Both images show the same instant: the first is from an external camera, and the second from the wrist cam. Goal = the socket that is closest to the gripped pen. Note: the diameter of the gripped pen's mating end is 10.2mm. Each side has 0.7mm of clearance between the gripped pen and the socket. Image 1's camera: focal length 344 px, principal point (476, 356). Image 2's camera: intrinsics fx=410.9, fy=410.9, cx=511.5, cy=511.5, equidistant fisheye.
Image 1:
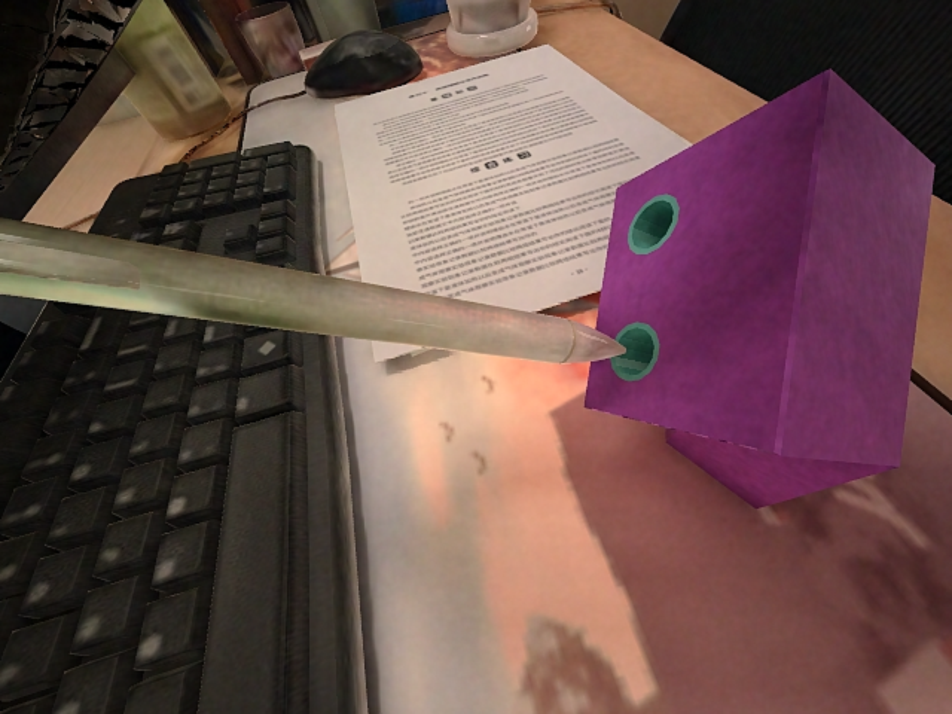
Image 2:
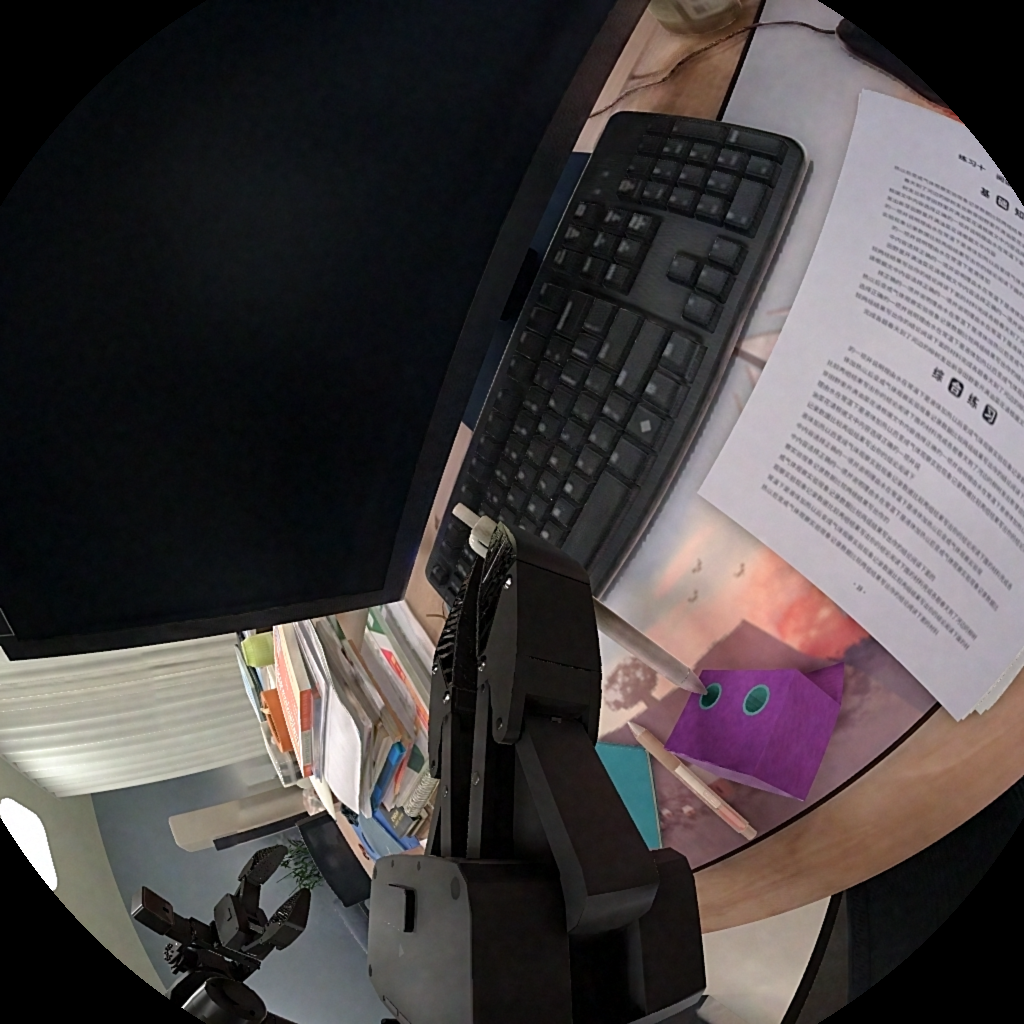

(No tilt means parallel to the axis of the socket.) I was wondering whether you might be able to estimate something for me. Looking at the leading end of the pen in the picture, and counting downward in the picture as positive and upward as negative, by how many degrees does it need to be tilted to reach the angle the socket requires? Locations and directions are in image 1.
+3.3°
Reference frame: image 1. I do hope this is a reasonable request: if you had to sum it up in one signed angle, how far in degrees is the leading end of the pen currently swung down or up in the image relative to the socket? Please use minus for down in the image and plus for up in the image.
+3.3°
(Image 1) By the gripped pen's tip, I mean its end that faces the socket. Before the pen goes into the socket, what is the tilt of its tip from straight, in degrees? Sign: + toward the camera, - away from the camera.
+2.2°
